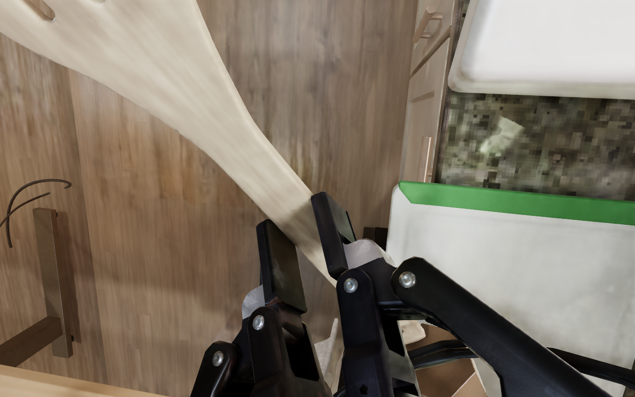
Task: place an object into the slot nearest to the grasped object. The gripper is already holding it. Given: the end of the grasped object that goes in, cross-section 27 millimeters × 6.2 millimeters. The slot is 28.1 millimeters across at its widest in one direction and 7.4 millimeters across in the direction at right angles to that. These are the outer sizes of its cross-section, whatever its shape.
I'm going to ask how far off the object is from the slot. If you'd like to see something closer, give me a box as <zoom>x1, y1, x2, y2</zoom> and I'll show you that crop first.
<zoom>320, 237, 480, 397</zoom>
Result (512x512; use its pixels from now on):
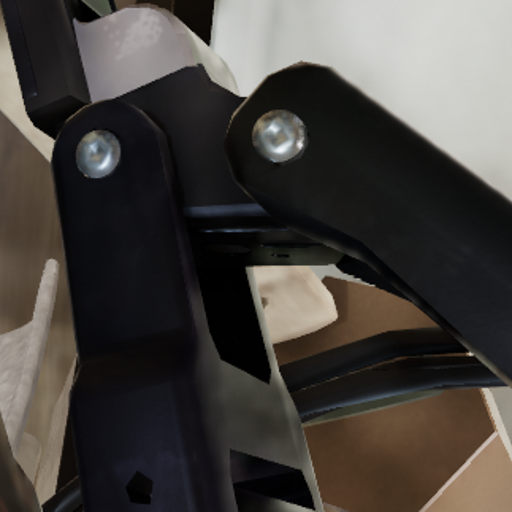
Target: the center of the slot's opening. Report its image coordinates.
x=360, y=392
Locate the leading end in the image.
x=279, y=330
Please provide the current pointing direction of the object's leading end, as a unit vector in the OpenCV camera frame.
[0.49, 0.62, 0.61]
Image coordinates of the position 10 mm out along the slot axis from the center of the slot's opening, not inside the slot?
x=348, y=372
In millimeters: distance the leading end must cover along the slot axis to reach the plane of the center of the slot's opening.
2.1 mm
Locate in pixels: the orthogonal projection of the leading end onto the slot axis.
x=358, y=388
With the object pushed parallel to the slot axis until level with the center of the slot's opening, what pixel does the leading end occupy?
x=282, y=334
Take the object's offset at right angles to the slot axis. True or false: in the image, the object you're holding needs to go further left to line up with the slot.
False
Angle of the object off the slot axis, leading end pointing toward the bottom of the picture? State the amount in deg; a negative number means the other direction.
-2
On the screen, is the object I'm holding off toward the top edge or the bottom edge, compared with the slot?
top
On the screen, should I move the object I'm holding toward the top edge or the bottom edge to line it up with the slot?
bottom
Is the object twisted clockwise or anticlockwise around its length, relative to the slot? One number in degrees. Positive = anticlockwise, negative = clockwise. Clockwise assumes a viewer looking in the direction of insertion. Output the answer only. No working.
-1
